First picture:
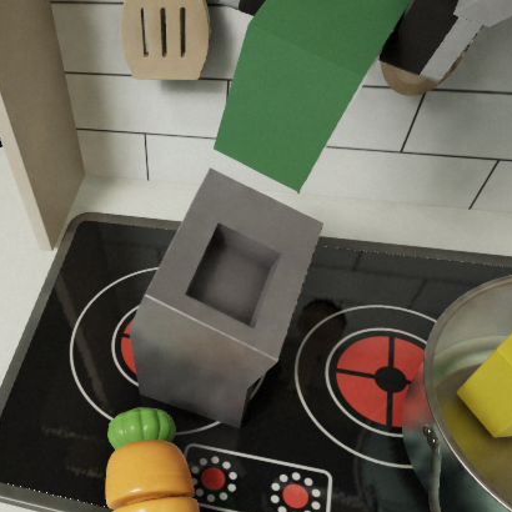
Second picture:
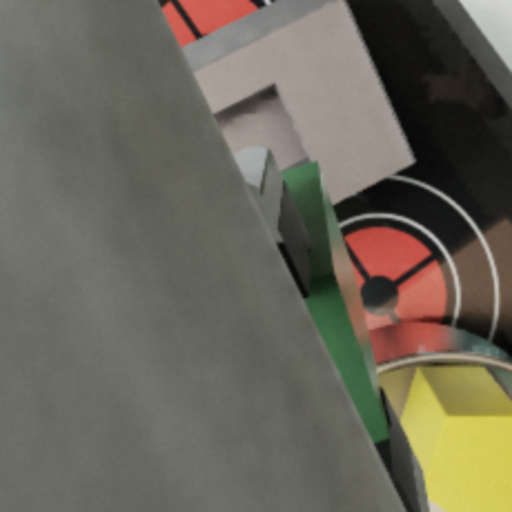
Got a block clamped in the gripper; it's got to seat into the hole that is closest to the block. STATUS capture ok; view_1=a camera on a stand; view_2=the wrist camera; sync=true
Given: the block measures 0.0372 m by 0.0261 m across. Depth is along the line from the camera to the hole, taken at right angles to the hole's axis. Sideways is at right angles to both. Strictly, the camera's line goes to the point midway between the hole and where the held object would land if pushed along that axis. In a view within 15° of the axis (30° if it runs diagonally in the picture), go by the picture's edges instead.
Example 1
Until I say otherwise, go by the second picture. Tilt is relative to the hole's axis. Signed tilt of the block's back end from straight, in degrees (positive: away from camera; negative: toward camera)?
-5°
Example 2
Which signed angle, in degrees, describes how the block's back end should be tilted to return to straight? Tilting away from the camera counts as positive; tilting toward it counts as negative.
+5°
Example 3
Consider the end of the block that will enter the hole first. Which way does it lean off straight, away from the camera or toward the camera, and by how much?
Away from the camera, 5°
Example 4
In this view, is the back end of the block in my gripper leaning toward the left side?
Yes
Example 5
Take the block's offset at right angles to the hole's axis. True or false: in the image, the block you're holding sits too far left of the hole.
True
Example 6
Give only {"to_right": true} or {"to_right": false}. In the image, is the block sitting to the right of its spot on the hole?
{"to_right": false}
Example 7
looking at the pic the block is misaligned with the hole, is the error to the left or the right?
to the left
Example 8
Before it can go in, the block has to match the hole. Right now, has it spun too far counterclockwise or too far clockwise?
clockwise
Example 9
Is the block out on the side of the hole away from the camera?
No
